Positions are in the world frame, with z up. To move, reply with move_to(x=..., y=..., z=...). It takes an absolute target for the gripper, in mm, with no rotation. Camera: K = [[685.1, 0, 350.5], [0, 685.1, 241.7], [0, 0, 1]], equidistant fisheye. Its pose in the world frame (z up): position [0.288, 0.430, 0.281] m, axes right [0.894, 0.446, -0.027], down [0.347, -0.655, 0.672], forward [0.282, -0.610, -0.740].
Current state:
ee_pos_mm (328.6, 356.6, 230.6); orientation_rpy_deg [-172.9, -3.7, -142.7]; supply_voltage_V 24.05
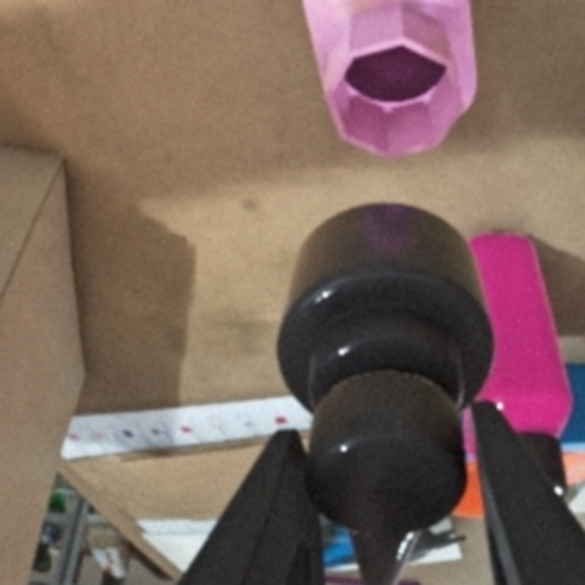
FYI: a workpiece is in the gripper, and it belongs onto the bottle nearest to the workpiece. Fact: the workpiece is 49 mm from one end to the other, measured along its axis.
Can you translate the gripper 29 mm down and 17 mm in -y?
move_to(x=328.6, y=339.6, z=201.6)
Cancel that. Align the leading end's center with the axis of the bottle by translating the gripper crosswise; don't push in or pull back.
move_to(x=322.3, y=373.6, z=230.6)
